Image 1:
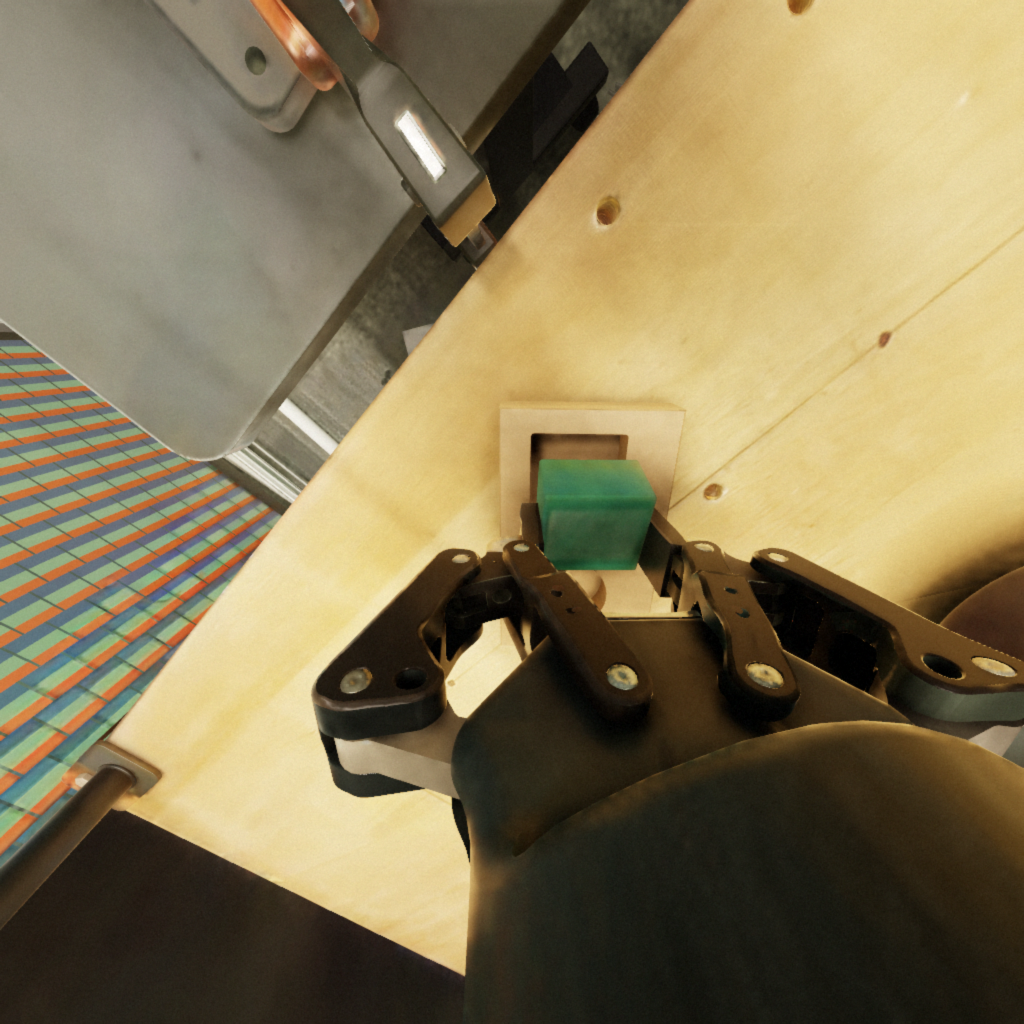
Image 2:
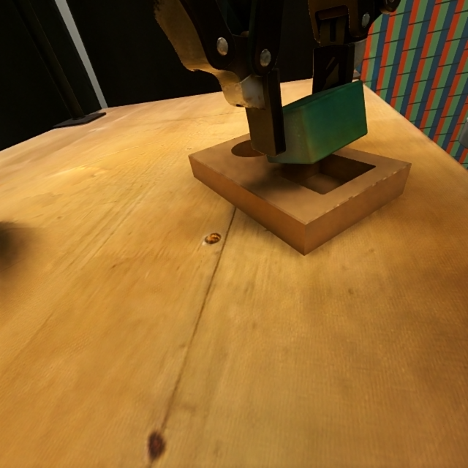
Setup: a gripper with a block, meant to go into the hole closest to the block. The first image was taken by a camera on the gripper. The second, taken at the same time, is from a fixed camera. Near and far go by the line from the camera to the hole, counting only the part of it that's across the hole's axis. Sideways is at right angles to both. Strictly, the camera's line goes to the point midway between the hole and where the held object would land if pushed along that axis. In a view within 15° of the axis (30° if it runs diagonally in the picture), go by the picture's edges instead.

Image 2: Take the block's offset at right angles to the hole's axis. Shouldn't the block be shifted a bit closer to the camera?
Yes

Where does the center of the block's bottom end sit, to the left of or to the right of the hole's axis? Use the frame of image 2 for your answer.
left

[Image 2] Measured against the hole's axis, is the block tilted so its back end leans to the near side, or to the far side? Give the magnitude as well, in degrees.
6° to the far side

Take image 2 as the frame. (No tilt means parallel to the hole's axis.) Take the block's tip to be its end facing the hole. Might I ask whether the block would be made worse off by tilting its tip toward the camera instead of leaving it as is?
Yes

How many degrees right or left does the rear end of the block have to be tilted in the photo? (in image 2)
13° right.

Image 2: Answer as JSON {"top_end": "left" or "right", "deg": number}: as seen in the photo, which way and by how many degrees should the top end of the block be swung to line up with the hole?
{"top_end": "right", "deg": 13}
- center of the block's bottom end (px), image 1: [582, 496]
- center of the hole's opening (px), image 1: [576, 477]
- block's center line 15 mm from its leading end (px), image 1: [589, 518]
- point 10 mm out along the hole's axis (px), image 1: [578, 485]
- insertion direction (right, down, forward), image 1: [0.04, -0.40, 0.91]
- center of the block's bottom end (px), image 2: [314, 150]
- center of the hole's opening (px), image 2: [321, 169]
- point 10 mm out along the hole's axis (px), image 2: [323, 152]
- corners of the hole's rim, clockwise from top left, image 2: [271, 172], [321, 150], [377, 166], [323, 195]
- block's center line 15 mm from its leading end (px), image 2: [309, 122]
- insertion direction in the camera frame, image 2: [0.15, 0.77, 0.62]
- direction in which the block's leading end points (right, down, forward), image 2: [0.34, 0.83, 0.45]
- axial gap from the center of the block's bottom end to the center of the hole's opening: 11.1 mm
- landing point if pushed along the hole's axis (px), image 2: [313, 168]
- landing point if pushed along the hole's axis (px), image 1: [579, 487]

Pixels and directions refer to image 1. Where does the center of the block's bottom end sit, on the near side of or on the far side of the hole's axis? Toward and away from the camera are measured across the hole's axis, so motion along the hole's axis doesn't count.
far side

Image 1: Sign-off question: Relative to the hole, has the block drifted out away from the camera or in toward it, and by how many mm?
Out away from the camera, 4.8 mm
